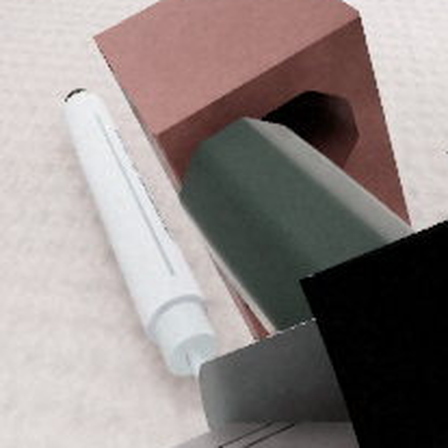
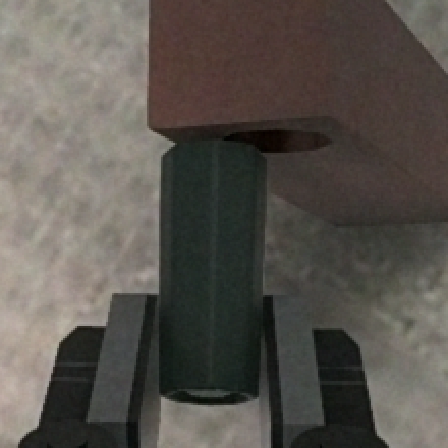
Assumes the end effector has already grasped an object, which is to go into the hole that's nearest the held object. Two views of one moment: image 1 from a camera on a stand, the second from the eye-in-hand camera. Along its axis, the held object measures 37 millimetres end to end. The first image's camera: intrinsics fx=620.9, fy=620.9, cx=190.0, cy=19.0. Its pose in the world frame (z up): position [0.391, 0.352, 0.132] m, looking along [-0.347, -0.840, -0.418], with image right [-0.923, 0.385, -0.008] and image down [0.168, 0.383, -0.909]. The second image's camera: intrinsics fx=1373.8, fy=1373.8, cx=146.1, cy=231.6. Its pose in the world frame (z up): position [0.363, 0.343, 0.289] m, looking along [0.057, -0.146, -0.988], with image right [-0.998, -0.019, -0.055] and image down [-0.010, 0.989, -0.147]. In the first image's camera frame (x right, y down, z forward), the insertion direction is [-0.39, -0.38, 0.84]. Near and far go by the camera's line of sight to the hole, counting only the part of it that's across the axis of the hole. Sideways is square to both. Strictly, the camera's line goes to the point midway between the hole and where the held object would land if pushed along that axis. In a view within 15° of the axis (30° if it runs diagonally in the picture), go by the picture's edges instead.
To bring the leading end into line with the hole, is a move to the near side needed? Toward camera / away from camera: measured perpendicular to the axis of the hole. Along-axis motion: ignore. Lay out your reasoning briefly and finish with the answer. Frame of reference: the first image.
The first image: leading end at (242, 181), hole at (300, 151)
The second image: leading end at (213, 157), hole at (276, 141)
Let g be the gap along the axis, d the offset away from the first image's camera, and s the offset to the right in the first image
s ≈ -7.6 mm
In the first image it looks -2.1 mm out along the axis: 0.75 g + 0.66 d + 0.04 s = -2.1
In the second image it looks 2.3 mm out along the axis: 0.98 g + 0.18 d - 0.11 s = 2.3
Solving: g = 2.5 mm, d = -5.6 mm
=> no

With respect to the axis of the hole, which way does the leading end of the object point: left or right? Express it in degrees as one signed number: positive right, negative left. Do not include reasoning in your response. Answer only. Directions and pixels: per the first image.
-5

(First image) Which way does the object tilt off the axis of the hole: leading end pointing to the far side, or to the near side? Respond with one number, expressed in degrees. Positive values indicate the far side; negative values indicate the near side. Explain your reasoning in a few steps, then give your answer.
If it were straight, the object would be seen about 47° from end-on
It's seen about 39° from end-on
Its tail end leans 47 - 39 = 8° to the near side, so its leading end points to the far side
=> 8
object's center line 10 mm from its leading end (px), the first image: (287, 227)
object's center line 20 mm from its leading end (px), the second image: (211, 285)
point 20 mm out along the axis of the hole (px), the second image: (275, 273)
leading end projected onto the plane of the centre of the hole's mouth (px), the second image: (214, 140)
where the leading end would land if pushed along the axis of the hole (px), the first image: (233, 168)

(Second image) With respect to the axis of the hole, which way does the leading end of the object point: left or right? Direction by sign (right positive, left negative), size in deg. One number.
0

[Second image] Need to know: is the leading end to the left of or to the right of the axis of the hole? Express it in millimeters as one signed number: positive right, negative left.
-9.3

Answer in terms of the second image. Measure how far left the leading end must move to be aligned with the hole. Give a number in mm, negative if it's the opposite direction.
-9.3
